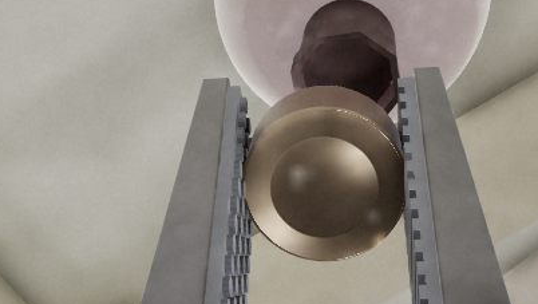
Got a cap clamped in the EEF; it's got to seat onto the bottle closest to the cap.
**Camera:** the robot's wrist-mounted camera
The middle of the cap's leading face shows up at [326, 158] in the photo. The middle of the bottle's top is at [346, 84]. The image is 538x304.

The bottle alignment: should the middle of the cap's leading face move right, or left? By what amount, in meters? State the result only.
Right, 0.003 m
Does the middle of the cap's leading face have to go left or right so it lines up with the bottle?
Right
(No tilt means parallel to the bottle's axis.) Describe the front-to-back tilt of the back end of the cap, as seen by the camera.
Leaning toward the camera
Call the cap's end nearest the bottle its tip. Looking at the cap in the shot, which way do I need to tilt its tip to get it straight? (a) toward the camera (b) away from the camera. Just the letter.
a
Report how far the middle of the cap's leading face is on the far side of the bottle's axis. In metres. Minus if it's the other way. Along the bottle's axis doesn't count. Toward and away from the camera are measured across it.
0.006
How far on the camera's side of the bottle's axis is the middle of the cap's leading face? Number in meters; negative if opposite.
-0.006
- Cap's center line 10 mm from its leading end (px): [325, 178]
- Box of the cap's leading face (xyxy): [249, 84, 403, 228]
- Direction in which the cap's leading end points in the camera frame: [0.01, -0.29, 0.96]
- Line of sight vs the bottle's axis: 22°
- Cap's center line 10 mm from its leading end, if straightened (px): [324, 183]
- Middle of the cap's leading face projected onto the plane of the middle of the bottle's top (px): [331, 111]
